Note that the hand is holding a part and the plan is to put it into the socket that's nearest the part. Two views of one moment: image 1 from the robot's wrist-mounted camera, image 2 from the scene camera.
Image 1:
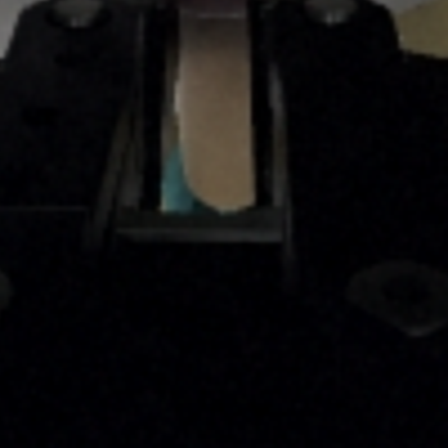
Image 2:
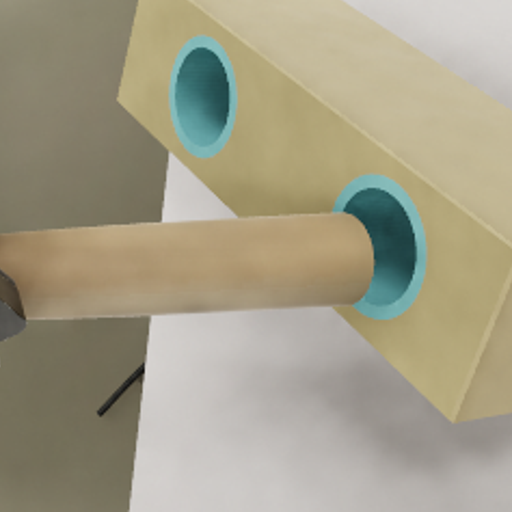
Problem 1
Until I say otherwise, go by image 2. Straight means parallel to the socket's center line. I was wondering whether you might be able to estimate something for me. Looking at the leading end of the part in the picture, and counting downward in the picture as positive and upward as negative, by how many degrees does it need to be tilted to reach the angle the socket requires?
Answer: -3°
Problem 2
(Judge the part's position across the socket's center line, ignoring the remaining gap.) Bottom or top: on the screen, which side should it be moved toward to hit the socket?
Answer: top
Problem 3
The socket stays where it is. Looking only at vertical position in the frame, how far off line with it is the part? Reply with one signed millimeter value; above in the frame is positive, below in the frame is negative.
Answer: -1 mm
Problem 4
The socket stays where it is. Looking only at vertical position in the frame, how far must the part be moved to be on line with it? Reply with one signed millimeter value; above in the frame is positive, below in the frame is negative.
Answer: +1 mm
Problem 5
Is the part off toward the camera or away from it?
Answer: away
